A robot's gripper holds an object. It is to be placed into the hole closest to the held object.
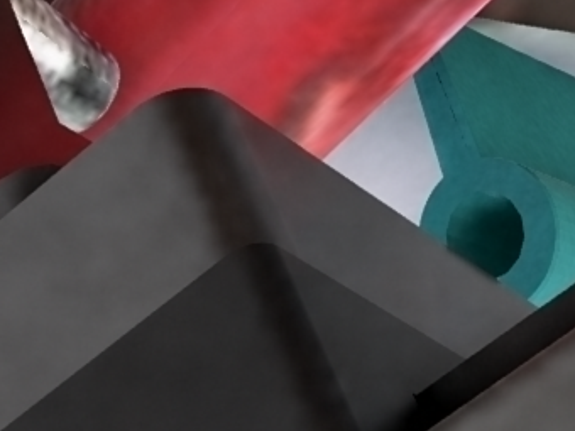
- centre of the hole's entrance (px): (484, 235)
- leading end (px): (85, 95)
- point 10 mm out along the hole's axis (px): (431, 216)
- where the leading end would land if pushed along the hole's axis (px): (458, 225)

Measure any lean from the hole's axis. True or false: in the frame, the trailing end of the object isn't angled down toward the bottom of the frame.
True

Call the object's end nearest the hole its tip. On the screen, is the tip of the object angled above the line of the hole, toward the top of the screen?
No

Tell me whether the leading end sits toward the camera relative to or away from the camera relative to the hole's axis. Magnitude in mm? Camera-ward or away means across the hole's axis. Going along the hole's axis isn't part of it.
3.6 mm away

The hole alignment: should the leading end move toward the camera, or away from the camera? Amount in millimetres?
3.6 mm toward

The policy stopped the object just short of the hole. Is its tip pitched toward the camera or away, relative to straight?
Its tip is pitched toward the camera.
